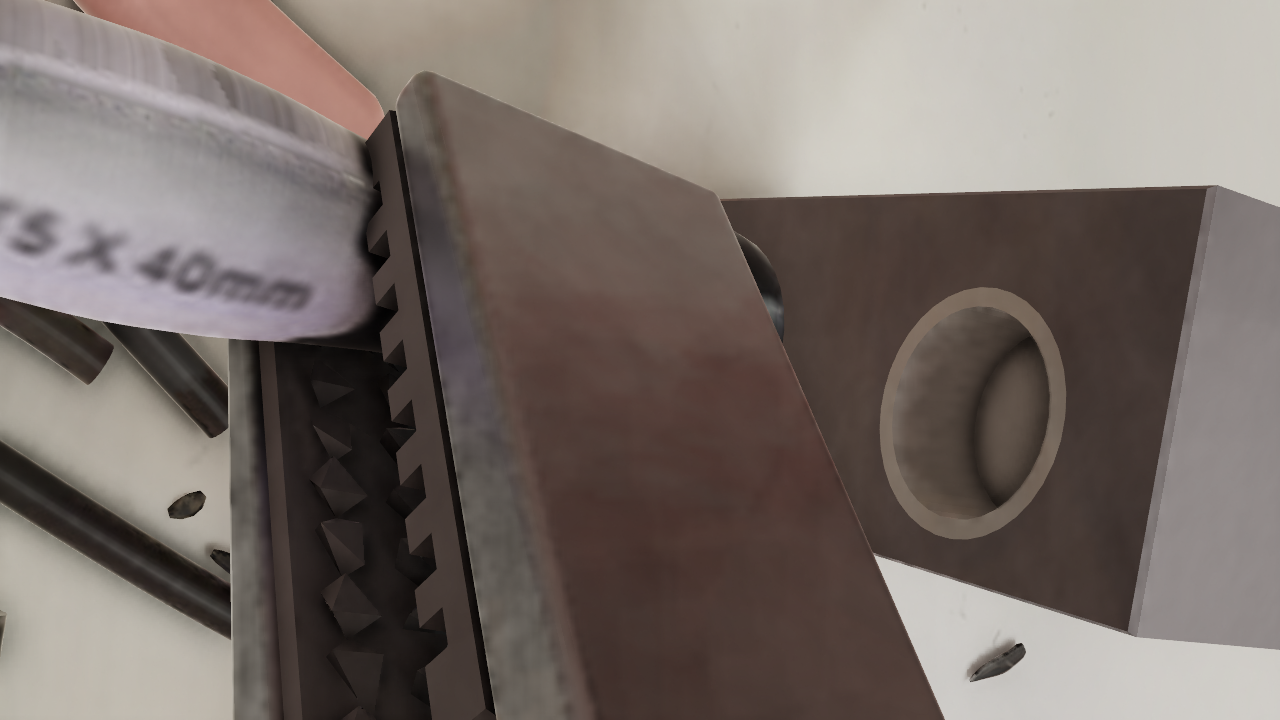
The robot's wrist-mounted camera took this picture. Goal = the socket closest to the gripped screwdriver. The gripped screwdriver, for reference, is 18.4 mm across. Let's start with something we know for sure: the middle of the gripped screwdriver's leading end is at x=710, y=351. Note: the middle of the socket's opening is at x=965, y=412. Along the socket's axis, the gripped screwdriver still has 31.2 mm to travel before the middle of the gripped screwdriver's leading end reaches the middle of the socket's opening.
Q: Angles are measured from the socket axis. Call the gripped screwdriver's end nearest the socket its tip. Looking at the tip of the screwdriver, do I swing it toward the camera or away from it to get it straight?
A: Toward
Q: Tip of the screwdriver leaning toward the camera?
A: No
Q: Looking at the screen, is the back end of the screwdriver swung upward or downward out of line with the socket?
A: upward
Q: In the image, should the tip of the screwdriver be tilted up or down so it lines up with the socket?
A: up
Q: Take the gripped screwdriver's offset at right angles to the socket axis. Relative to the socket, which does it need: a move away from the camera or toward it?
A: away
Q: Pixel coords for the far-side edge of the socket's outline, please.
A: x=894, y=397
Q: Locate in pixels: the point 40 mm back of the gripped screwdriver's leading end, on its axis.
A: x=210, y=208
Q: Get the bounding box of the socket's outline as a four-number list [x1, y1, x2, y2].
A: [892, 306, 1048, 519]
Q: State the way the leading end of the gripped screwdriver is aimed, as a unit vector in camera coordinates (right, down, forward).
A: [0.75, 0.20, 0.62]
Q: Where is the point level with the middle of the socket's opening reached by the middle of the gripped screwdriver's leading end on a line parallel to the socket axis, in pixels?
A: x=1001, y=409
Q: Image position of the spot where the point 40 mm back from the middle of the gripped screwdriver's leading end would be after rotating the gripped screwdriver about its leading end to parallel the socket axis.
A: x=175, y=244
